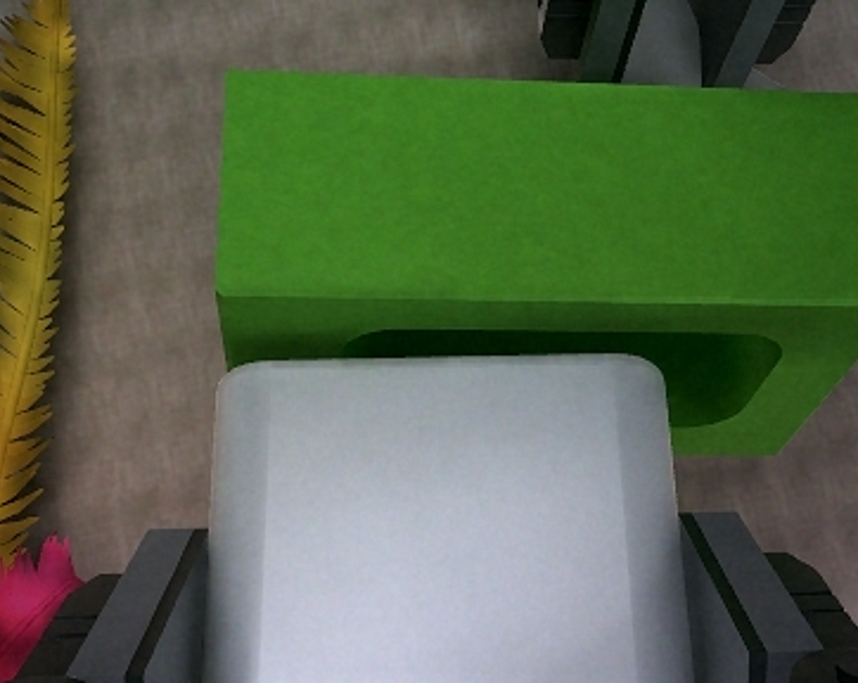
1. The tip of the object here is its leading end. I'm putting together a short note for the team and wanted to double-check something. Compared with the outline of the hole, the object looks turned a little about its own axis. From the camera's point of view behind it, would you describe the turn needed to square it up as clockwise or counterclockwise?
Clockwise
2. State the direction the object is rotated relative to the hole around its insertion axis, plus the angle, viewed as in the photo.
counterclockwise, 5°
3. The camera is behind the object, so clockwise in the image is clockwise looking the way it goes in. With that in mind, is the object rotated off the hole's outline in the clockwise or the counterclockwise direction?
It's rotated off in the counterclockwise direction.
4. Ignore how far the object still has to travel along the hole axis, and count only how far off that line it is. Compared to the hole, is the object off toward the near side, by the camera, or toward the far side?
Toward the near side, 3.9 mm.
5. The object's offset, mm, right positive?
-13.8 mm
